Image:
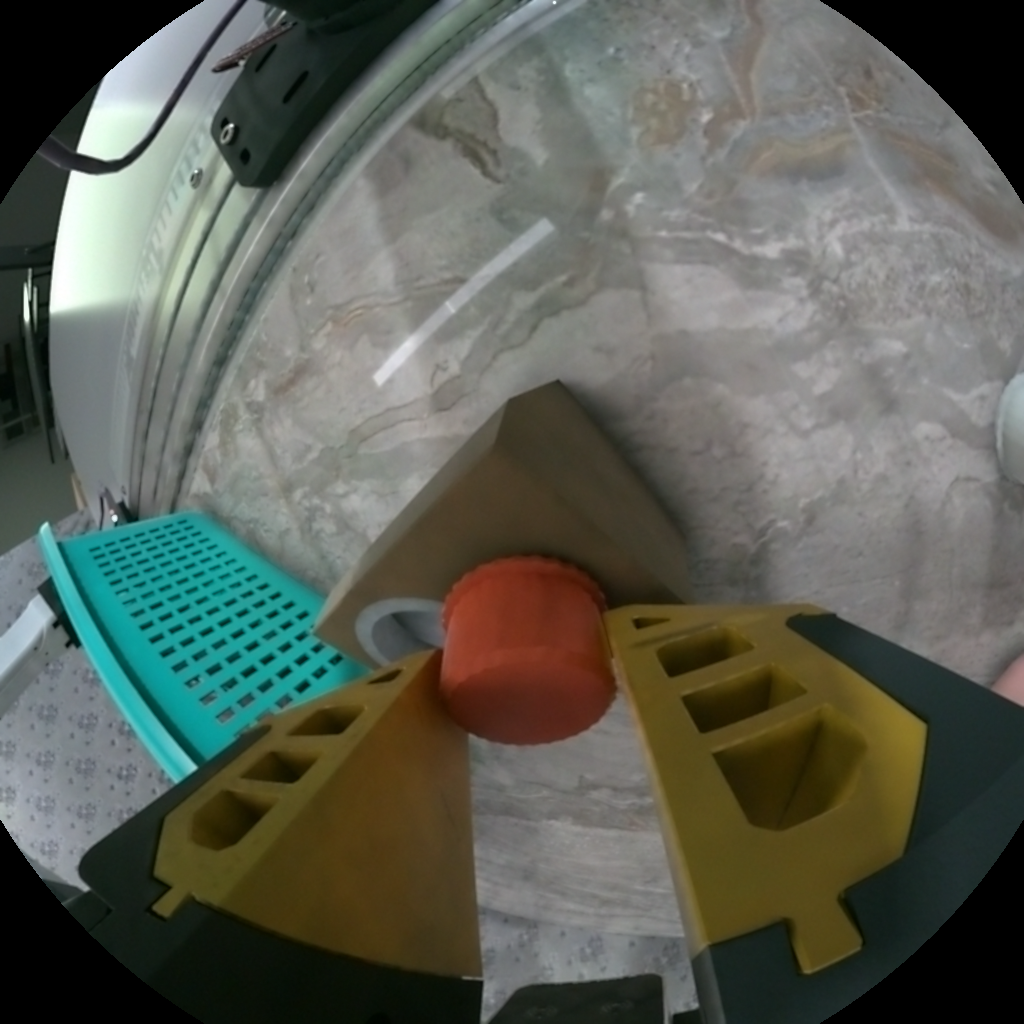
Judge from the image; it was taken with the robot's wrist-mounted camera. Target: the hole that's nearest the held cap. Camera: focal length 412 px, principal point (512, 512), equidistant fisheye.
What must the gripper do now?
Swing the held cap's tail end 5.7 deg left and 9.1 deg away from the camera, pivoting on its leading end. Shift the held cap 17.9 mm left and 27.4 mm away from the camera. Then slide it straight in.
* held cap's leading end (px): (524, 621)
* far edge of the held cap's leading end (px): (510, 670)
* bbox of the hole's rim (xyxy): [371, 610, 505, 686]
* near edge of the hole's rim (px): (439, 613)
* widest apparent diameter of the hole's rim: 138 px
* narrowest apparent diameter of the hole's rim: 67 px
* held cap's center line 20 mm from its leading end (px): (529, 705)
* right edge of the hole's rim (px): (504, 667)
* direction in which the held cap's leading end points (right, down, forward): [-0.01, -0.51, 0.86]
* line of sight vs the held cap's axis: 45.7 deg
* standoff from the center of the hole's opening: 4.3 mm
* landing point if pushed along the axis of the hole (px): (526, 604)
